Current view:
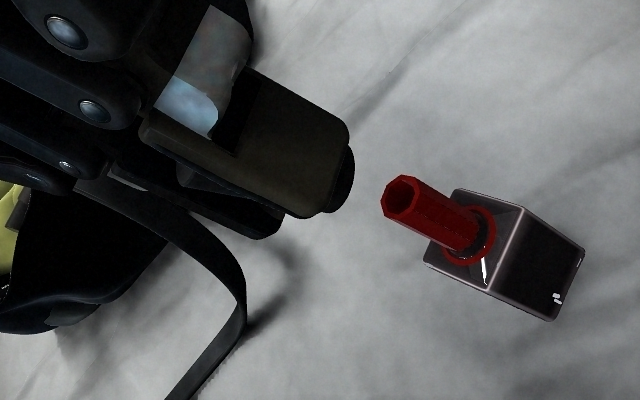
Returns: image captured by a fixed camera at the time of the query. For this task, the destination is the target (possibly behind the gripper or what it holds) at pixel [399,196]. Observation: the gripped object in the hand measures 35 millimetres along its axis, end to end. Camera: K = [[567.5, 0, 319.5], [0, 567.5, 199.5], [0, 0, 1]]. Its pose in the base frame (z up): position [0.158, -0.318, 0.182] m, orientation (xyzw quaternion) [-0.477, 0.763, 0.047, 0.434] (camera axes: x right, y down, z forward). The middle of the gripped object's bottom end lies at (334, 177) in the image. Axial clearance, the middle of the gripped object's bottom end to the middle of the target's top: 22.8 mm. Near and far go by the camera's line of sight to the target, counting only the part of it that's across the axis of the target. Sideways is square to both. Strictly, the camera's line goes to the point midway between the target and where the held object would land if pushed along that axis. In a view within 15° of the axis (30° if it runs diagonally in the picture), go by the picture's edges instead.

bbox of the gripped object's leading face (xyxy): [316, 141, 355, 213]
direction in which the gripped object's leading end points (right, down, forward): [0.85, 0.17, 0.49]
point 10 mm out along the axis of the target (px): (374, 182)
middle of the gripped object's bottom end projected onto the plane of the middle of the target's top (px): (396, 210)
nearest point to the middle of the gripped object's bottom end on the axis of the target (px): (338, 162)
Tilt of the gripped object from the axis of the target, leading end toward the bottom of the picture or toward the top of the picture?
up
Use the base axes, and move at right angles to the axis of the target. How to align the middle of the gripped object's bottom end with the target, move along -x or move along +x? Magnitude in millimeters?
+x, 3.1 mm
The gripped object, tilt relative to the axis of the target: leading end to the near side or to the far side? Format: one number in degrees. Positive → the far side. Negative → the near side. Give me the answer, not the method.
-7
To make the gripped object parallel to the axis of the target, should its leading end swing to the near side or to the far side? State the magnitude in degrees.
far side, 7°
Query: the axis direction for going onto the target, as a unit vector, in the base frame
[0.00, 0.00, -1.00]
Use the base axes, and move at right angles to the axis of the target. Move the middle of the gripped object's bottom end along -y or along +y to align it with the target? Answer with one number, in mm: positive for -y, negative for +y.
2.0
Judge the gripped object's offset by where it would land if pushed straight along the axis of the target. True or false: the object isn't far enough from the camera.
True
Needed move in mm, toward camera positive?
-1.4 mm
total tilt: 15°
